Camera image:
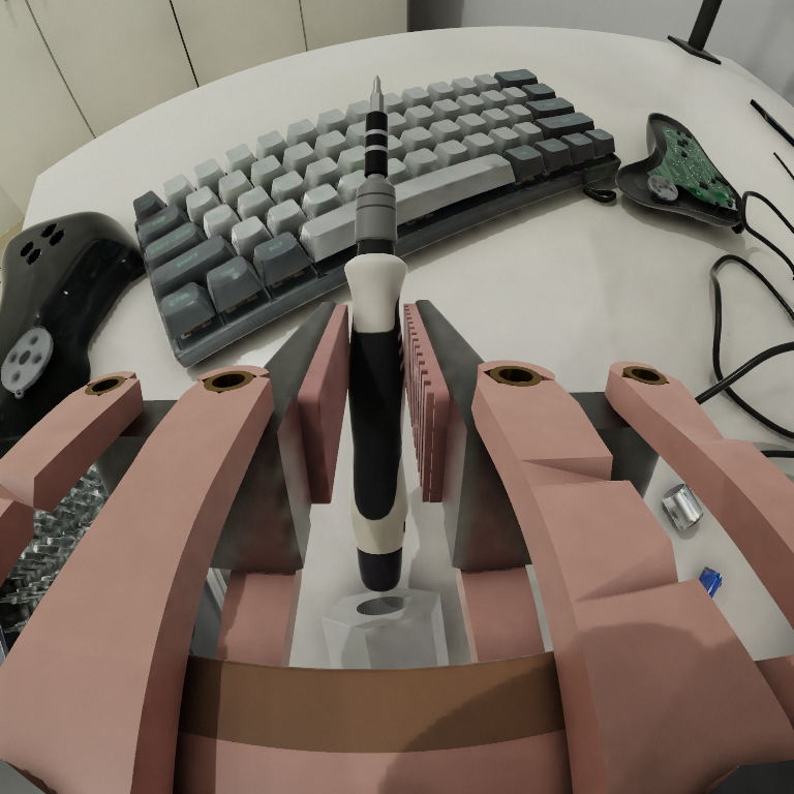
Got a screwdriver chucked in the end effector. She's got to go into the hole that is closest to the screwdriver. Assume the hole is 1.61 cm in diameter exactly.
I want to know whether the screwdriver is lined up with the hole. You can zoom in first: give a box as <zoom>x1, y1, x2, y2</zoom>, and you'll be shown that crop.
<zoom>240, 430, 470, 660</zoom>
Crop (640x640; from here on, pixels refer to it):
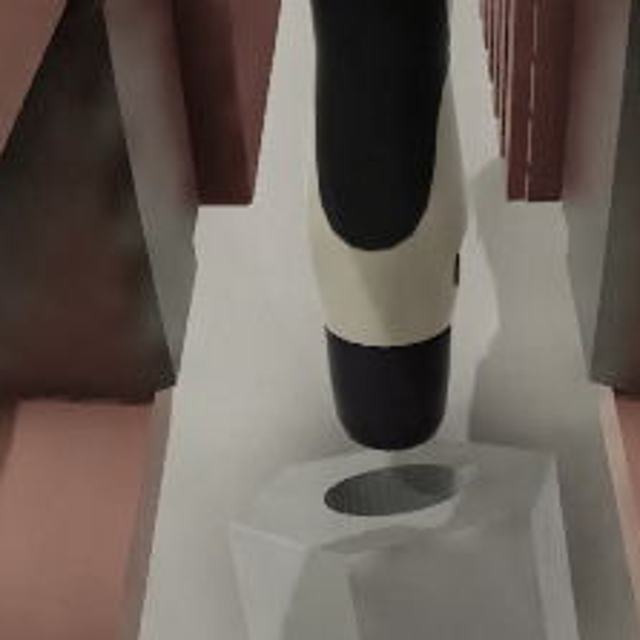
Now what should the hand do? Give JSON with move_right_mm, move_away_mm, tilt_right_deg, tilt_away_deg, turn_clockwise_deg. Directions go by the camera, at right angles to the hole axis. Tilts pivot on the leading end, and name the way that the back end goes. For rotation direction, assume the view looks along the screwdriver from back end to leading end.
{"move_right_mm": -0.5, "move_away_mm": -1.9, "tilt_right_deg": -6, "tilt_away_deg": 16, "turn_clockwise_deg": 0}
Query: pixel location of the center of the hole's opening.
(395, 489)
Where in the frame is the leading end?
(391, 435)
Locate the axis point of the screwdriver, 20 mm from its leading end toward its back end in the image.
(387, 272)
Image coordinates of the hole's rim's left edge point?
(321, 498)
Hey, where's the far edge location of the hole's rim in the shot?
(391, 466)
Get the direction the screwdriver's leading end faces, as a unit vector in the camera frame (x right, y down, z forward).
[0.01, 0.99, 0.11]
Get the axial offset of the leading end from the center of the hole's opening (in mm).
5.7
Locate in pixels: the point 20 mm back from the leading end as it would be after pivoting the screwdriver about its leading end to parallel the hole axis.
(364, 259)
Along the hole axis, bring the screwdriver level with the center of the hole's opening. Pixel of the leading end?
(398, 482)
